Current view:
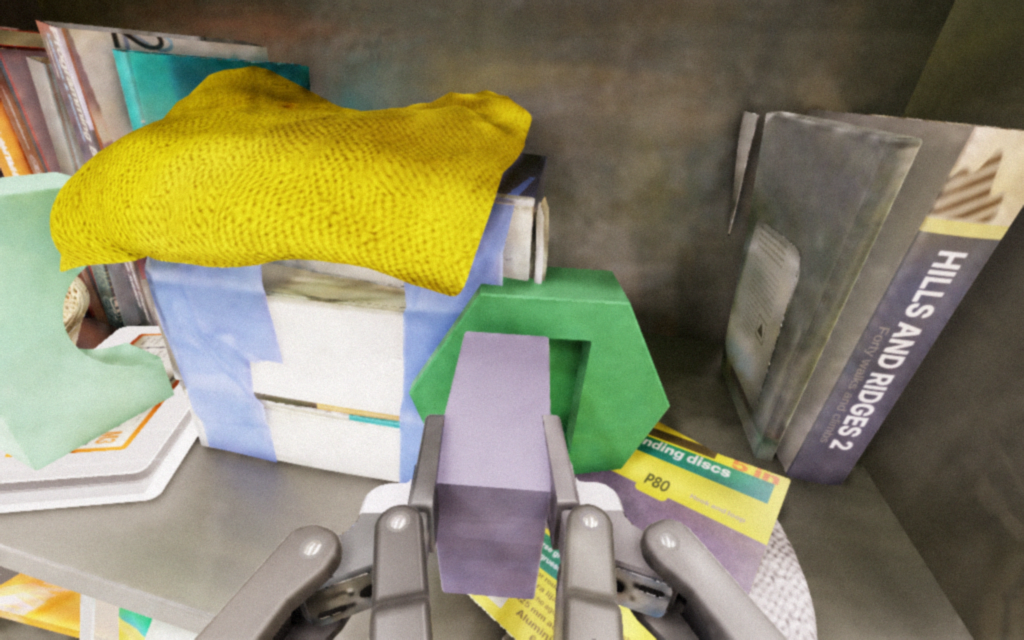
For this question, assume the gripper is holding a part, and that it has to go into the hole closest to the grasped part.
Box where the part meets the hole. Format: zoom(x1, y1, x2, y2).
zoom(240, 130, 750, 640)
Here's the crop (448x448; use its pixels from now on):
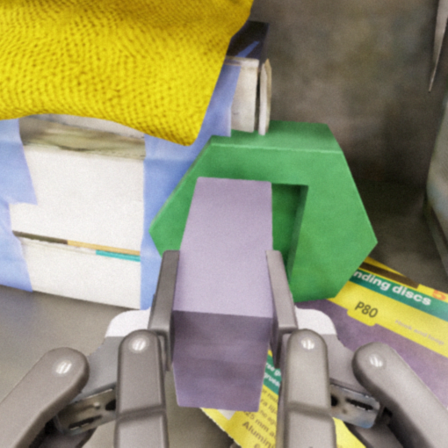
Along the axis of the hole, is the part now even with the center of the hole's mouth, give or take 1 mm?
No
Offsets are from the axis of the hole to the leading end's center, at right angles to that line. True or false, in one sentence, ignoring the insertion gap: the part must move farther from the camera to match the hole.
True, it must move farther from the camera.
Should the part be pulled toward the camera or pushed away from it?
pushed
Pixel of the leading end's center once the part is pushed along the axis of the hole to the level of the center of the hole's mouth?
(232,212)
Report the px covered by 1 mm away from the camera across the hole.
1.3
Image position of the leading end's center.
(232,232)
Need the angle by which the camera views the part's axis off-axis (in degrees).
45.7°
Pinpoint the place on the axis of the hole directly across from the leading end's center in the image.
(267,257)
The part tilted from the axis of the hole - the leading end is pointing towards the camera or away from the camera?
Towards
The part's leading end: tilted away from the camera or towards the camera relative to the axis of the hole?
Towards
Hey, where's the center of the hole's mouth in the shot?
(264,237)
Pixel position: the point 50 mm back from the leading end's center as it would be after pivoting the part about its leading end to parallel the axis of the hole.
(231,305)
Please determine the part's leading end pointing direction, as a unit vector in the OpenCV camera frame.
[0.06, -0.58, 0.81]
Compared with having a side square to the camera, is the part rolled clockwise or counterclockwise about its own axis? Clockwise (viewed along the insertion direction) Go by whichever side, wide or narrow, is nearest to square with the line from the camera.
Counterclockwise
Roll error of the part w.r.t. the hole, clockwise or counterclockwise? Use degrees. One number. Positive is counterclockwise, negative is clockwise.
1.9
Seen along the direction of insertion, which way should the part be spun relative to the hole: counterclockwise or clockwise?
It should be spun clockwise.
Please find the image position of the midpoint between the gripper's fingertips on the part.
(221,267)
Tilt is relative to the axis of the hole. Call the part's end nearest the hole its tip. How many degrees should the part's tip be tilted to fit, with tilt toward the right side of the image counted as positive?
-4.6°
